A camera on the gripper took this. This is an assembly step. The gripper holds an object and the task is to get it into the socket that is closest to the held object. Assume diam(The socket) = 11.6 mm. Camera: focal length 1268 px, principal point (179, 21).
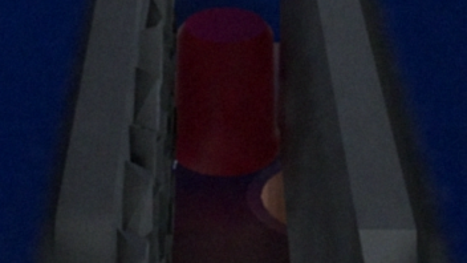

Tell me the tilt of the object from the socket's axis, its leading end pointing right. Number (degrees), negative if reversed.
-0.6
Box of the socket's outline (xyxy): [262, 160, 417, 237]
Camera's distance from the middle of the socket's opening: 9.8 cm
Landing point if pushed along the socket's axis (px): (224, 197)
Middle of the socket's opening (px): (338, 196)

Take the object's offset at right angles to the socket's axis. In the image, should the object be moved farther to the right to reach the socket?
Yes

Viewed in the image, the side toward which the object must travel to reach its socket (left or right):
Right
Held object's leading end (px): (224, 146)

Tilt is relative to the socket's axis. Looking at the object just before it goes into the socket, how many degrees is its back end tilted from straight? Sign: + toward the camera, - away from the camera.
+3.8°

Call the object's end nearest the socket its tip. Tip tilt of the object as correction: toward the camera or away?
As correction, the tip should be tilted 3.8° toward the camera.
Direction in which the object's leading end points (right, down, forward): [0.01, 0.90, 0.43]
